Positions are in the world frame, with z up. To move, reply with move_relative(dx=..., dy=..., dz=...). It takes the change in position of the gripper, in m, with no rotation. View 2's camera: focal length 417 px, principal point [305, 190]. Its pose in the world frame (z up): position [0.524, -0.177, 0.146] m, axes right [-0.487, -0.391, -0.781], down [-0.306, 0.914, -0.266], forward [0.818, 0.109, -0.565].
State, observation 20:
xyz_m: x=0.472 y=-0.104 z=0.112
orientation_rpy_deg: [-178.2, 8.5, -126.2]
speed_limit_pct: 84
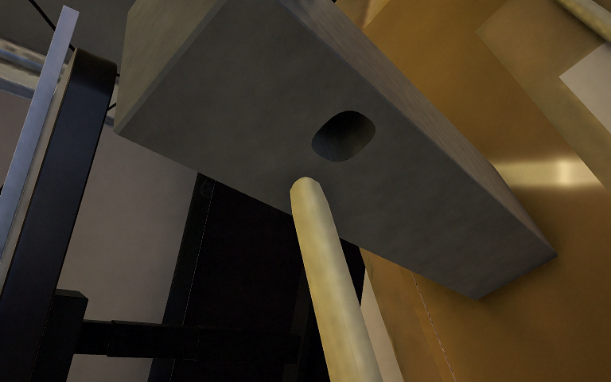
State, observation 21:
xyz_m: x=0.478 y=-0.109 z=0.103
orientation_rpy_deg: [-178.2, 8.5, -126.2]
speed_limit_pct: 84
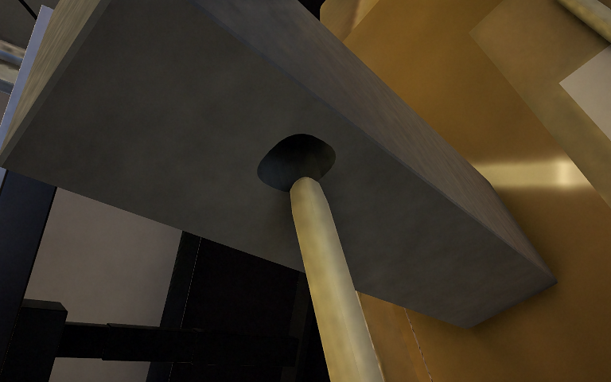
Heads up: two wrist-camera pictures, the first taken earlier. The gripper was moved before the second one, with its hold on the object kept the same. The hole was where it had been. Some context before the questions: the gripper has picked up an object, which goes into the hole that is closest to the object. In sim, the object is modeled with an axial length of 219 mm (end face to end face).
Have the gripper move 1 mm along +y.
move_relative(dx=0.000, dy=0.001, dz=0.000)
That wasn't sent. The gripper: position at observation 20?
x=0.472 y=-0.104 z=0.112
